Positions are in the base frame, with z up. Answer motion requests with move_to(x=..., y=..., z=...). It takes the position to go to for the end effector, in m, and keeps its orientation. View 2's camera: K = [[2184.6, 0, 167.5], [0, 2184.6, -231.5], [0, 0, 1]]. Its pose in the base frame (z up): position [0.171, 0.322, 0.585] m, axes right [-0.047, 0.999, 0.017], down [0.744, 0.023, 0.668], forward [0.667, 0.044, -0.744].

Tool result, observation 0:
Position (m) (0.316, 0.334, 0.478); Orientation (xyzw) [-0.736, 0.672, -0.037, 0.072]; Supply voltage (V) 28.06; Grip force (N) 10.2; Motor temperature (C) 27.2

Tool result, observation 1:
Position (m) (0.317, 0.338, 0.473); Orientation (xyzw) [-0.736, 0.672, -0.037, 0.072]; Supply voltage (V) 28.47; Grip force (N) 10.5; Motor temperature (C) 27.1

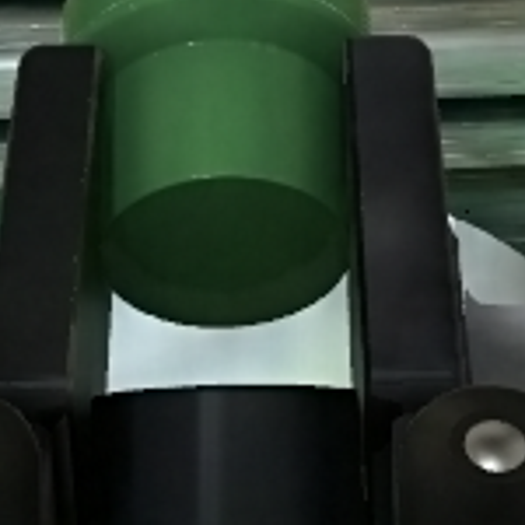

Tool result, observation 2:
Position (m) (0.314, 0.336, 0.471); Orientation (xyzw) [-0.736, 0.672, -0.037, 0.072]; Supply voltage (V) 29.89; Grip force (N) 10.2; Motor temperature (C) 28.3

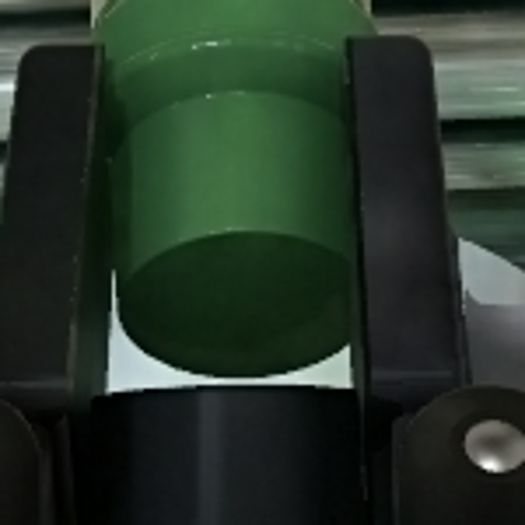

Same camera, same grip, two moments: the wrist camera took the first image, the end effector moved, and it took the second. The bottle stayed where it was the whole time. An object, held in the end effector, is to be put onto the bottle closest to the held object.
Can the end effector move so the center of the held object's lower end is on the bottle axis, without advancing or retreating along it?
move_to(x=0.314, y=0.338, z=0.471)

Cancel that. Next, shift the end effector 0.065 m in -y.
move_to(x=0.314, y=0.271, z=0.471)

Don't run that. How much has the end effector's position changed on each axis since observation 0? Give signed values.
(-0.002, 0.002, -0.007)
